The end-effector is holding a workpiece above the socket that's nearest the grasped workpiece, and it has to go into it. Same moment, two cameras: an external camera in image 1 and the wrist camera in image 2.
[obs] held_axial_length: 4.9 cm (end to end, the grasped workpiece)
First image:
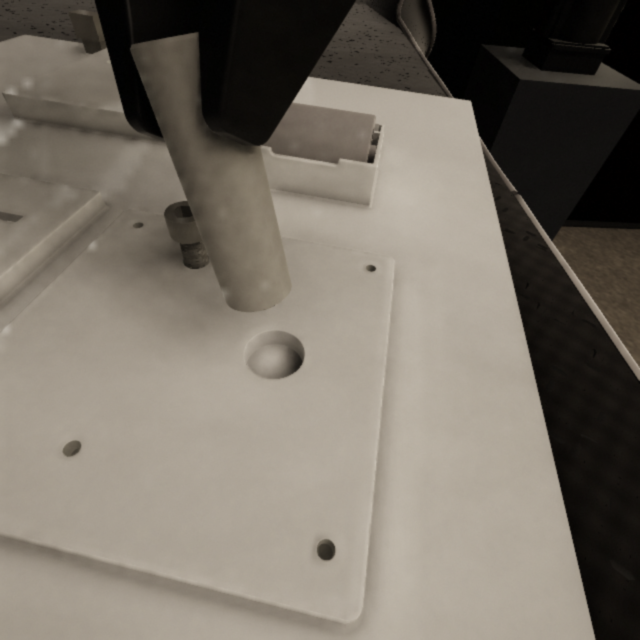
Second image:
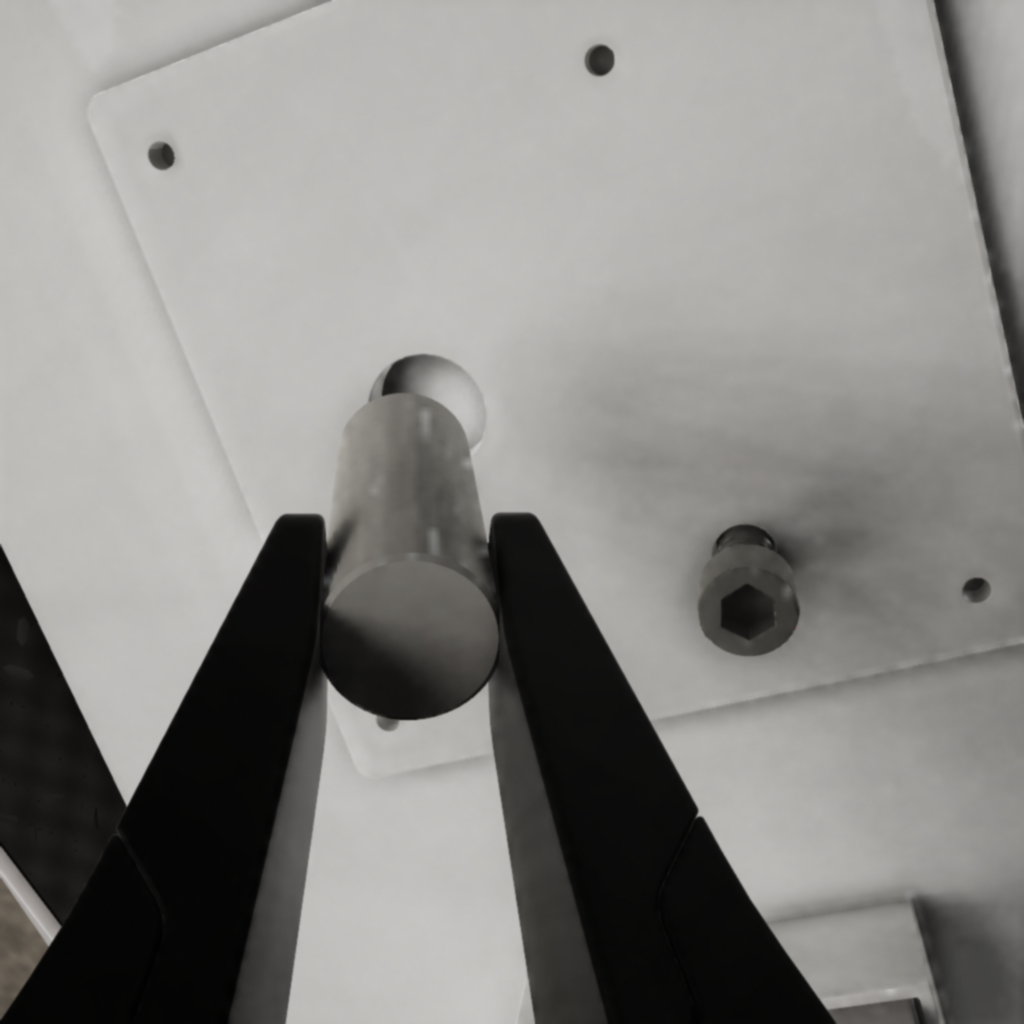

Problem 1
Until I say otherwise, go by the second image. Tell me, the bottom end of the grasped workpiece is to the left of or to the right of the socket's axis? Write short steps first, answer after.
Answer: Leading end at (403, 454), socket at (427, 414)
Gap along the axis ≈ 24.2 mm
Pushed straight in, it lands at (446, 404)
Its miss has a component of 19.5 px to the right
Scale that way ≈ 6.85 px/mm
Offset = 19.5 / 6.85 = 2.8 mm
Final answer: right
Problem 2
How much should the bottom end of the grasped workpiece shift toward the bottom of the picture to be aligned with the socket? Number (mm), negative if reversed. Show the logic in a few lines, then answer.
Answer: Leading end at (403, 454), socket at (427, 414)
Gap along the axis ≈ 24.2 mm
Pushed straight in, it lands at (446, 404)
Its miss has a component of 10.5 px toward the top of the picture
Scale that way ≈ 6.79 px/mm
Offset = 10.5 / 6.79 = 1.5 mm
Final answer: 1.5
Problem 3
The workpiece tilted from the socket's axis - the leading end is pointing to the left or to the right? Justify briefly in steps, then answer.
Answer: Leading end at (403, 454)
30 mm back along its center line: (407, 551)
If it were straight, that would be at (329, 543)
The difference has a component of 75.2 px to the right
At about 9.67 px/mm, that's 75.2 / 9.67 = 7.8 mm
Its tail end leans asin(7.8 / 30) = 15° that way, so its leading end points to the left
Final answer: left
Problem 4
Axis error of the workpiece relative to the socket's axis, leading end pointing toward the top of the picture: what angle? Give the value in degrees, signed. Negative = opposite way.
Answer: 2
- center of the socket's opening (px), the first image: (274, 353)
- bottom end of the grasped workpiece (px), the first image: (259, 292)
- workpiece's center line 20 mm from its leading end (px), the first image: (235, 213)
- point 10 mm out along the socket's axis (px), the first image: (273, 330)
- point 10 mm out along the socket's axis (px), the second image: (410, 433)
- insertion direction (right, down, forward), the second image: [0.17, -0.34, 0.93]
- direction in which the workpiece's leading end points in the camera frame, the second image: [-0.09, -0.37, 0.92]
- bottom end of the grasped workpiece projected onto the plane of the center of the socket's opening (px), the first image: (263, 352)
